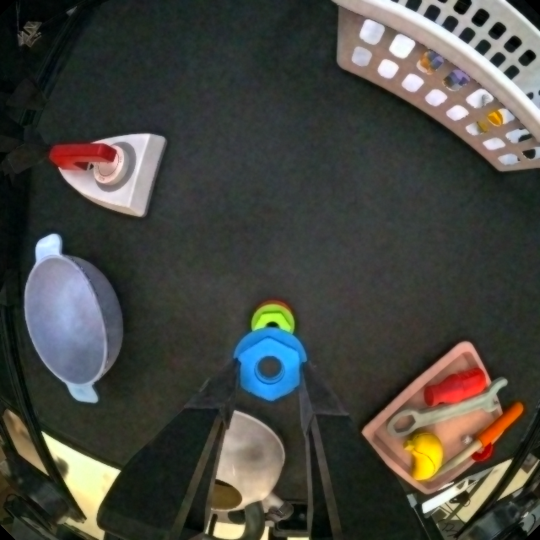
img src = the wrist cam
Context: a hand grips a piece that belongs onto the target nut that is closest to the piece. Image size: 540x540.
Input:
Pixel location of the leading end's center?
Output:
(269, 363)
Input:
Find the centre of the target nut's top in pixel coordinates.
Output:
(272, 329)
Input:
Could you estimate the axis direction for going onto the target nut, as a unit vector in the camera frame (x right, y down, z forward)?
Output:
[0.04, -0.06, 1.00]
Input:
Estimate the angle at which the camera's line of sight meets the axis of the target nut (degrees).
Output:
17.0 deg
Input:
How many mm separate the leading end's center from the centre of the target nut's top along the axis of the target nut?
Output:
Unclear from this far: probably 62 to 82 mm. A closer look would settle it.
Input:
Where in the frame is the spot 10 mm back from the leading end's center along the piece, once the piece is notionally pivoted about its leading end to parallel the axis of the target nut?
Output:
(268, 372)
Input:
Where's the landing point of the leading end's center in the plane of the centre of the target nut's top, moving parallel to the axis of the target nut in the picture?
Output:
(273, 322)
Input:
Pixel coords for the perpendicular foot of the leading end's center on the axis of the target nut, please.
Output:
(267, 374)
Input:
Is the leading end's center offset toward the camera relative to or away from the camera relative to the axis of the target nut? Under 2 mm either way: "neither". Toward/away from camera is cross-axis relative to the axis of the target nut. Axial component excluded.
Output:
toward
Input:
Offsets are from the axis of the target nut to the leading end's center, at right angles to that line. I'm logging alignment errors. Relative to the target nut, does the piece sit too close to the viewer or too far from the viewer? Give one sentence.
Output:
It sits too close to the viewer.
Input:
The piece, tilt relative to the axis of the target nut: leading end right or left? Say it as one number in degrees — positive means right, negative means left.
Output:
-0.7
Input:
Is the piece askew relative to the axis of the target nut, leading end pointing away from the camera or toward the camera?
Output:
away
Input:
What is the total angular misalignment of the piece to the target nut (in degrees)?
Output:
11.1 deg
